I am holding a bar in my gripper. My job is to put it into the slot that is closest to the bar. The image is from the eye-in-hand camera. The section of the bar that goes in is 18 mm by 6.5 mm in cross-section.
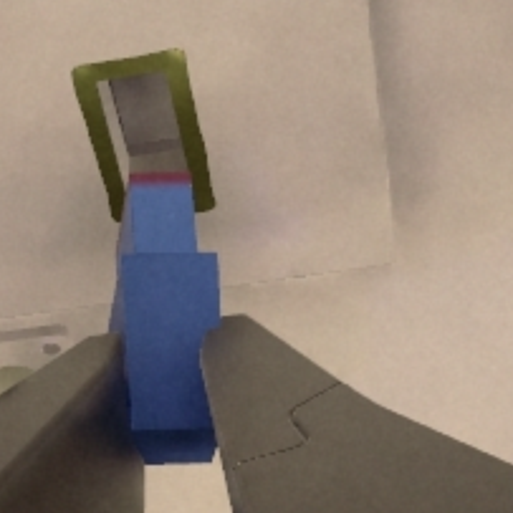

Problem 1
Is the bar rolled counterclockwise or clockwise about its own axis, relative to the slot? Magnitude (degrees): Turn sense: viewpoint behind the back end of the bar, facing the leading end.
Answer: 15 degrees clockwise

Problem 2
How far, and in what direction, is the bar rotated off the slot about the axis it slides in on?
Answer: 15 degrees clockwise
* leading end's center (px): (150,215)

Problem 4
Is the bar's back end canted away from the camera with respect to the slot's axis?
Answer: yes
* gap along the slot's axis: 5.0 mm
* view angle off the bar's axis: 62 degrees
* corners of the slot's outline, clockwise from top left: (93,81), (165,70), (196,201), (129,210)
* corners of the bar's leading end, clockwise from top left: (128,173), (190,172), (170,253), (114,254)

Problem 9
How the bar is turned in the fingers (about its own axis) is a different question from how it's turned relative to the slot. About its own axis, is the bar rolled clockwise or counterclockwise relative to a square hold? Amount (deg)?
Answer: 16 degrees clockwise
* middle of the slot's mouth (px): (146,143)
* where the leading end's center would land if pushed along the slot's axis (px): (149,182)

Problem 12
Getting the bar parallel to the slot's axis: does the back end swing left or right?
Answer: left

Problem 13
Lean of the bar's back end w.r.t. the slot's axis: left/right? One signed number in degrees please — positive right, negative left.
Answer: +3
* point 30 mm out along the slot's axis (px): (155,363)

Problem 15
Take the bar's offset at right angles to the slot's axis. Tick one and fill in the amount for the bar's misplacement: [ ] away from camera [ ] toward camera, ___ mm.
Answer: Away from camera, 5.8 mm

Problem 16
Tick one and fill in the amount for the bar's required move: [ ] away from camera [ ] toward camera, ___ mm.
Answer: Toward camera, 5.8 mm

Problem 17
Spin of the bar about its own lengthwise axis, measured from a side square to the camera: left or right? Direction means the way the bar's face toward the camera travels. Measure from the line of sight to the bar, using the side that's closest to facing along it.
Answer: right
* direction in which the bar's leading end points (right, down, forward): [-0.07, -0.86, 0.51]
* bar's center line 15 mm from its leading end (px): (162,343)
